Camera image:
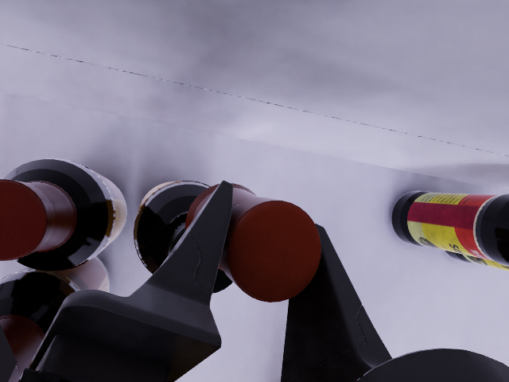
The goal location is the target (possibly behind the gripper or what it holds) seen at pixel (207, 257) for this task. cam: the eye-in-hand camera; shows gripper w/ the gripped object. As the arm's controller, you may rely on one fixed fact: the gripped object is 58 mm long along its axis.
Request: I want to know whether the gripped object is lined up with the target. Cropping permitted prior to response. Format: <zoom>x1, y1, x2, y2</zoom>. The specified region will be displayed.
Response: <zoom>100, 110, 360, 370</zoom>
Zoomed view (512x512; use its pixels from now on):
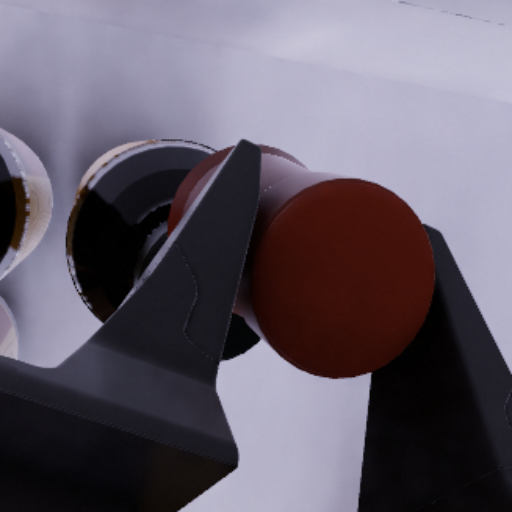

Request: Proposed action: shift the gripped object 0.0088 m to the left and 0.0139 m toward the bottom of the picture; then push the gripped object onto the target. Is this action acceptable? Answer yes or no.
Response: No. Tilt the gripped object's back end 5° to the left and 3° toward the top of the picture, pivoting on its leading end. Then make that move, and push it straight on.
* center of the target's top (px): [210, 290]
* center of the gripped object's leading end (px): [251, 229]
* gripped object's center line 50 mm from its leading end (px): [333, 266]
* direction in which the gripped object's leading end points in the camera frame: [-0.34, -0.05, 0.94]

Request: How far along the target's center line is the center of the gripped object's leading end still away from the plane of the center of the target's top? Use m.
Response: Hard to tell when looking along the axis: probably 0.0000 to 0.0190 m. A side view would help.
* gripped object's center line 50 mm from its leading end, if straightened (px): [310, 254]
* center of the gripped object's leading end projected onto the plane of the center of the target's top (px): [248, 228]
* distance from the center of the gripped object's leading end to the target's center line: 0.0165 m
